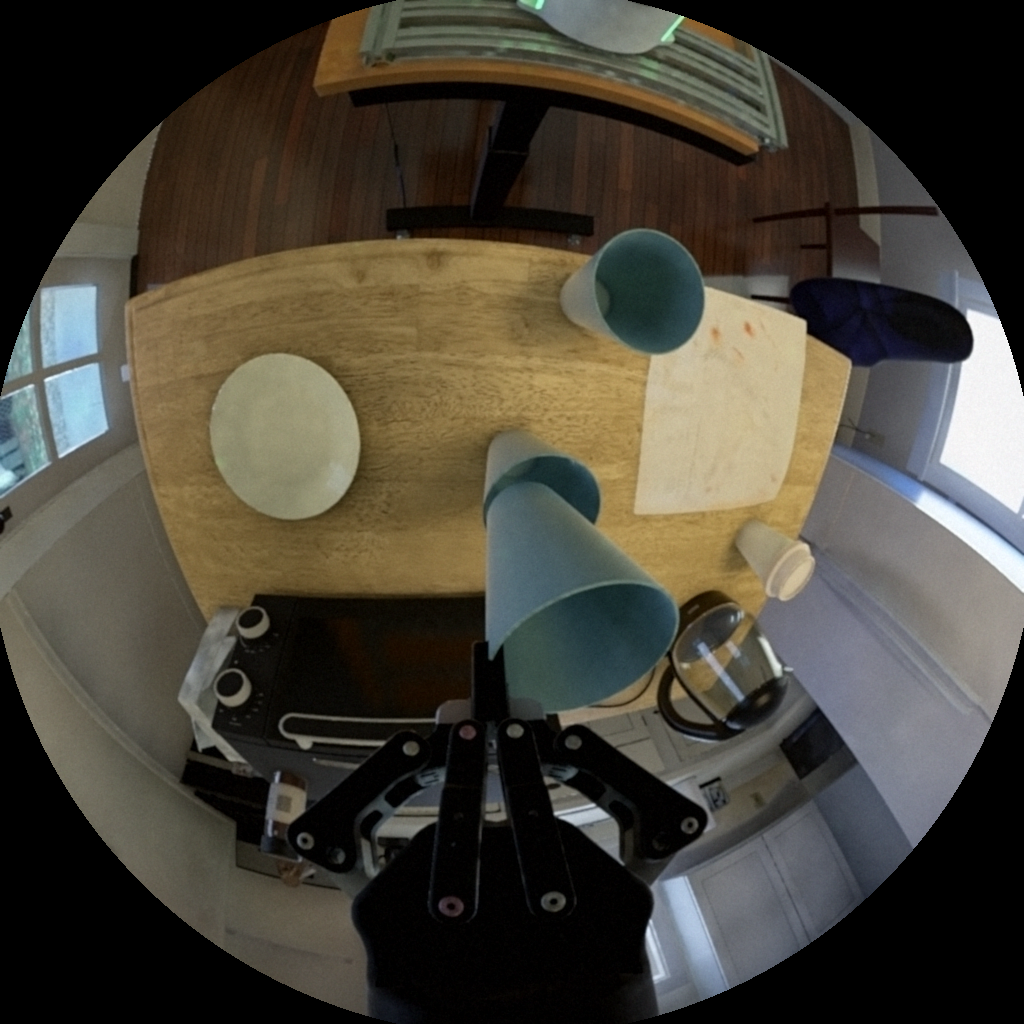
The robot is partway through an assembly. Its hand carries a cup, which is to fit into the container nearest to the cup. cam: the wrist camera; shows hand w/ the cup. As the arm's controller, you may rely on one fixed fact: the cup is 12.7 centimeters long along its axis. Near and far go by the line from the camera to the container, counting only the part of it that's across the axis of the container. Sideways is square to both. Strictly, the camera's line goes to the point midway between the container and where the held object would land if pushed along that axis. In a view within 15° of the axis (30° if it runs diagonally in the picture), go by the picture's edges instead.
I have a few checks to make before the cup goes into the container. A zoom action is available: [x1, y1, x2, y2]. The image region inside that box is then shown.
[270, 350, 630, 710]
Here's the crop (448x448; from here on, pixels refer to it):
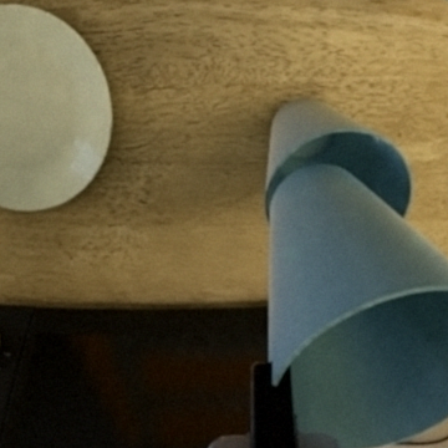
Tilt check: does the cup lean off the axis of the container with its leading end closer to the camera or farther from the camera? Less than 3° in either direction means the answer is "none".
none
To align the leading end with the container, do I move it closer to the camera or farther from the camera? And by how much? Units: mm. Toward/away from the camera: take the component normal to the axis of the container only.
6 mm farther
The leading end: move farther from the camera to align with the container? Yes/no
Yes
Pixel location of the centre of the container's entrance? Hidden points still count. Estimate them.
[341, 201]
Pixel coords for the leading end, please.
[316, 206]
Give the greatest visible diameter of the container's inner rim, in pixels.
146
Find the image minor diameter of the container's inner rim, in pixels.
124
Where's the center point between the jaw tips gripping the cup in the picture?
[271, 376]
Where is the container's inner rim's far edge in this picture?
[364, 254]
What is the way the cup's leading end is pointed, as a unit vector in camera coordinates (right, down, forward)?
[-0.19, -0.48, 0.86]
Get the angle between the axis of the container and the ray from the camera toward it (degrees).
32
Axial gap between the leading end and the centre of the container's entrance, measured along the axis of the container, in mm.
3 mm
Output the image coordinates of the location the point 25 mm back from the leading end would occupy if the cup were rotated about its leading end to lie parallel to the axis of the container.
[326, 229]
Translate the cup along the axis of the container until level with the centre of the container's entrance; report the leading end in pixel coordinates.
[315, 203]
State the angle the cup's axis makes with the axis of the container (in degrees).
1
